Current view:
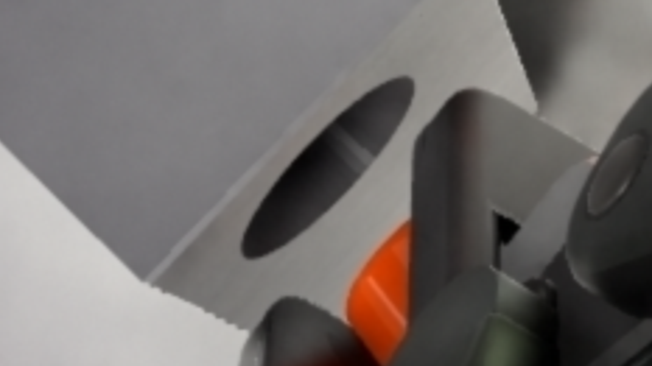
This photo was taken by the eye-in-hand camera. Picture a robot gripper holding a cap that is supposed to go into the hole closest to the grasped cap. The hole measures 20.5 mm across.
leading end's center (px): [422, 251]
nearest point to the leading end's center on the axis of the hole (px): [426, 258]
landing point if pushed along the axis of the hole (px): [325, 160]
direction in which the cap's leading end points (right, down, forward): [-0.65, -0.65, 0.39]
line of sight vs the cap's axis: 71°
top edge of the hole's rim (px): [413, 79]
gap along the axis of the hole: 11.3 mm
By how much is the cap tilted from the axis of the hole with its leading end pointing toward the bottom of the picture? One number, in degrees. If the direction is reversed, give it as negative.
-5
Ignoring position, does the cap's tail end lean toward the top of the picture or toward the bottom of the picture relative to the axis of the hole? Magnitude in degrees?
down, 5°
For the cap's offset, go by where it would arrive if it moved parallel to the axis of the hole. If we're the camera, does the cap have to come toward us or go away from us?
away from us
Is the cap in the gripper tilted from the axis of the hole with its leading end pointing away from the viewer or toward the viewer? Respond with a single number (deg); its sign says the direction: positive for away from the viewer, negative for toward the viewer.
+8
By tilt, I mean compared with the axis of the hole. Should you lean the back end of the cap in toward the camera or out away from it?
away
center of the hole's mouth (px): [329, 168]
